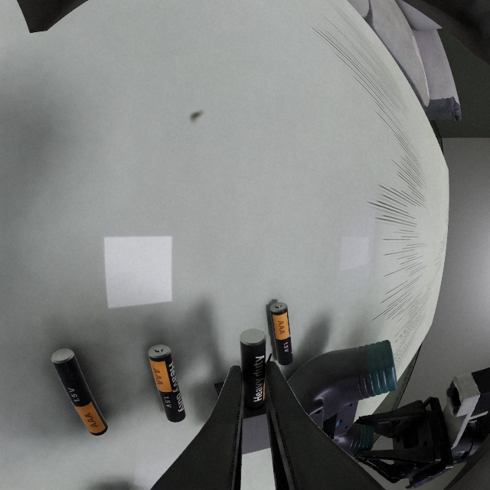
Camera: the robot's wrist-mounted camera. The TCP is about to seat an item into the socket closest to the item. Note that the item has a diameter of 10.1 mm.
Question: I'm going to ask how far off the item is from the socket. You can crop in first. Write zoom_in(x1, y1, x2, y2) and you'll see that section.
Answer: zoom_in(190, 330, 290, 430)
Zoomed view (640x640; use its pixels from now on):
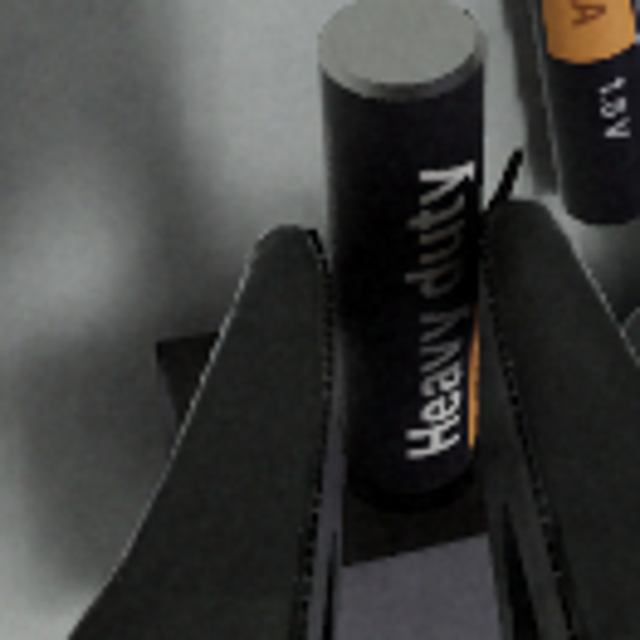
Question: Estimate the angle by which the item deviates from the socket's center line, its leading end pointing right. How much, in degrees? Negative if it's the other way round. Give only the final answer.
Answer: 1
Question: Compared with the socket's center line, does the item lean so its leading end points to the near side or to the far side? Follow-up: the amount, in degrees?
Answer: far side, 9°
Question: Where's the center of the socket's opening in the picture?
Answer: [408, 465]
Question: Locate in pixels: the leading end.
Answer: [408, 452]
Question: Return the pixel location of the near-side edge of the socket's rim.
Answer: [408, 514]
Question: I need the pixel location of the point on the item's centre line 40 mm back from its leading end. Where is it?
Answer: [402, 88]
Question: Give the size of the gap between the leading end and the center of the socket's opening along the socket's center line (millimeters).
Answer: 1.3 mm
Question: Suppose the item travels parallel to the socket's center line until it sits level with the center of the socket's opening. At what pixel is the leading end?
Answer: [408, 463]
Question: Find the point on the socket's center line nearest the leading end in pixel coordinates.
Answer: [408, 454]
